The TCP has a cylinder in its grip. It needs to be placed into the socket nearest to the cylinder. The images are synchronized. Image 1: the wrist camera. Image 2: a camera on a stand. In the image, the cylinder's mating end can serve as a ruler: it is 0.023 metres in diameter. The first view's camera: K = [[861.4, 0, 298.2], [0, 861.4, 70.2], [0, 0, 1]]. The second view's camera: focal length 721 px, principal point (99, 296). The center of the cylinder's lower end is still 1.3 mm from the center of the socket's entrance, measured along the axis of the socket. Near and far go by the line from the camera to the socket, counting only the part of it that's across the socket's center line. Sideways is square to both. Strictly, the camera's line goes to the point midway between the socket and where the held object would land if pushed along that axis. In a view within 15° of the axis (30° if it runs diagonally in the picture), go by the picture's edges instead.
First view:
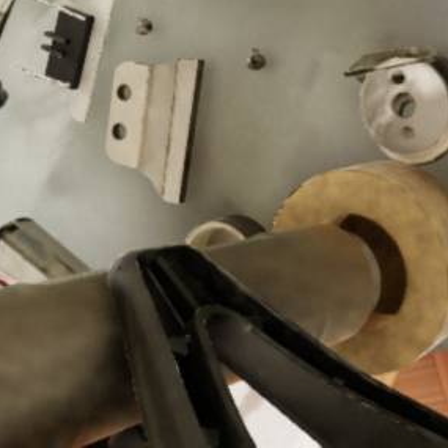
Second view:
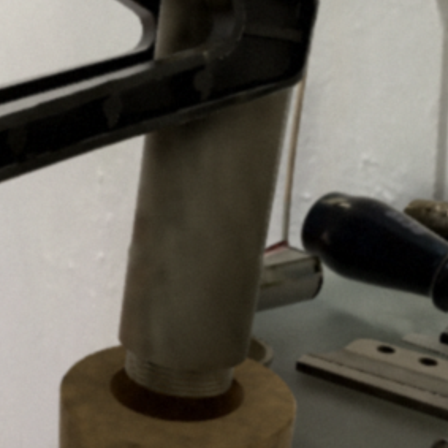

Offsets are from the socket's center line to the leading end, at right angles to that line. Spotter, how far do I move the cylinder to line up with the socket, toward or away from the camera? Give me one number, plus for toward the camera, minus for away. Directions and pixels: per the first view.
+1.9 mm
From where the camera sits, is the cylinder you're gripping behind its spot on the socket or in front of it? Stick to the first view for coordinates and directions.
Behind
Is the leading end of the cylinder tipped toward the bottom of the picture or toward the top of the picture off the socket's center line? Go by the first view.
Down
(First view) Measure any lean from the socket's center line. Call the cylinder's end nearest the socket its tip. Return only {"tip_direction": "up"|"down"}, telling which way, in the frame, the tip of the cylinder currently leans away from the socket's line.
{"tip_direction": "down"}
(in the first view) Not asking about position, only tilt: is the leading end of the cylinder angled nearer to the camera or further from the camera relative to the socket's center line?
Nearer
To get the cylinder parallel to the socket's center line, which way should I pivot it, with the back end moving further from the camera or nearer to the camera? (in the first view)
Nearer
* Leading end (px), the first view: (341, 276)
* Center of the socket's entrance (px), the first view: (352, 272)
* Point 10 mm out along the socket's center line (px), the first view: (328, 283)
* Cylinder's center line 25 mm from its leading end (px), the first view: (264, 300)
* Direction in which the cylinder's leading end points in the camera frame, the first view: [0.59, 0.02, 0.81]
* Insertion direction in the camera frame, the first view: [0.51, -0.01, 0.86]
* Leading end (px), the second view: (177, 376)
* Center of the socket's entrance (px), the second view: (176, 387)
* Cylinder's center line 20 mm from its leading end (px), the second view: (193, 269)
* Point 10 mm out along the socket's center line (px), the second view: (180, 336)
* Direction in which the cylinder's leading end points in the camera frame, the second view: [-0.11, 0.95, 0.28]
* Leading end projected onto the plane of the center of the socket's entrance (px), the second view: (176, 383)
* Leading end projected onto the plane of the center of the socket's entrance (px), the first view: (344, 275)
